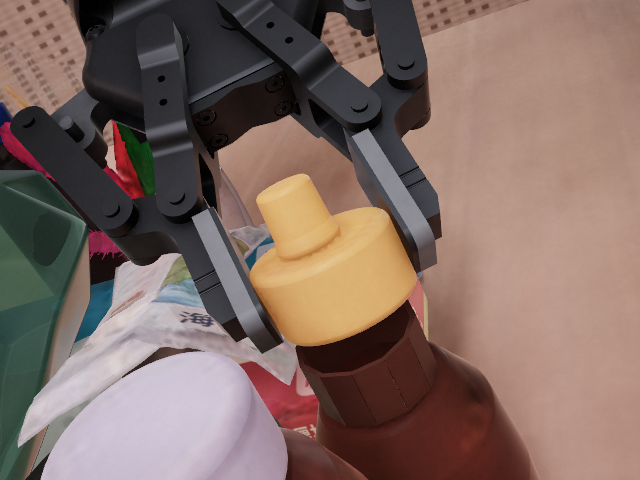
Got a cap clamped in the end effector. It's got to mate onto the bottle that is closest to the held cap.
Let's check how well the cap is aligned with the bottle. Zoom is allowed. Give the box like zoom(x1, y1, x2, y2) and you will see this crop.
zoom(200, 80, 560, 440)
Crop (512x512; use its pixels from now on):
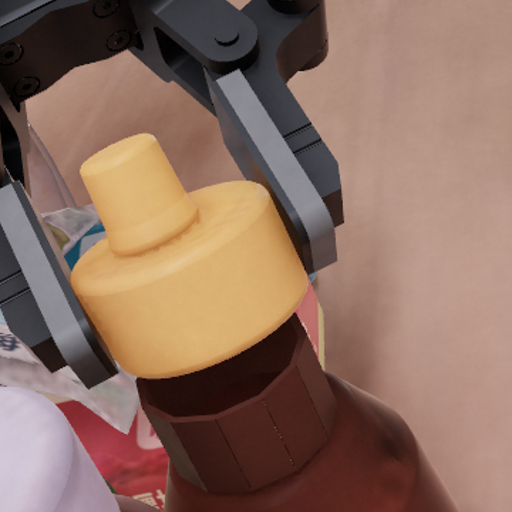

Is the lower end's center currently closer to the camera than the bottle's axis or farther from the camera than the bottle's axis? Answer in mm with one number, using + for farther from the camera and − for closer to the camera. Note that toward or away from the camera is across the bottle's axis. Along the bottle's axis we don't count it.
2.7

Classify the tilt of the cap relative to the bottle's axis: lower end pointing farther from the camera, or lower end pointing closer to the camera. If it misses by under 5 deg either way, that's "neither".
closer

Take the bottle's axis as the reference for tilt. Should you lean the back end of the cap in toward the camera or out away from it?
toward
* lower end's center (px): [214, 322]
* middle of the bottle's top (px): [219, 357]
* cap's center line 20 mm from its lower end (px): [170, 232]
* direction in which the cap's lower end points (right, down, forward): [0.42, 0.87, 0.26]
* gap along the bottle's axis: 5.7 mm
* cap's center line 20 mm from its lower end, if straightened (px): [174, 240]
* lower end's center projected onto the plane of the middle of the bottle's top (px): [225, 345]
